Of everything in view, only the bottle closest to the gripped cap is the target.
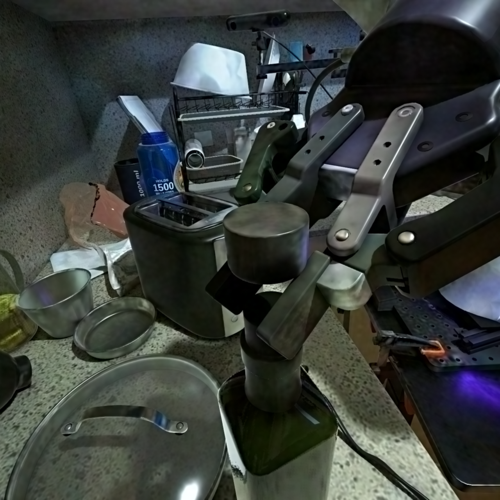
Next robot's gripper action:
Shift the gripped cap 5.5 mm further from the camera. Then push it straight on.
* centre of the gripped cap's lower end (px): [267, 262]
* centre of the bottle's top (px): [270, 307]
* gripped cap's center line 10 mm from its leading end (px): [266, 239]
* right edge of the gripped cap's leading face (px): [306, 260]
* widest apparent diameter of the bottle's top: 56 px
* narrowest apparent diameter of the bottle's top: 37 px
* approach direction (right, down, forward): [0.06, 0.87, 0.49]
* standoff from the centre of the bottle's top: 27.2 mm
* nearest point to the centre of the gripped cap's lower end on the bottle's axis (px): [268, 255]
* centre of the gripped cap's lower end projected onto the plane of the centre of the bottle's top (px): [269, 316]
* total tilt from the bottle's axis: 1°
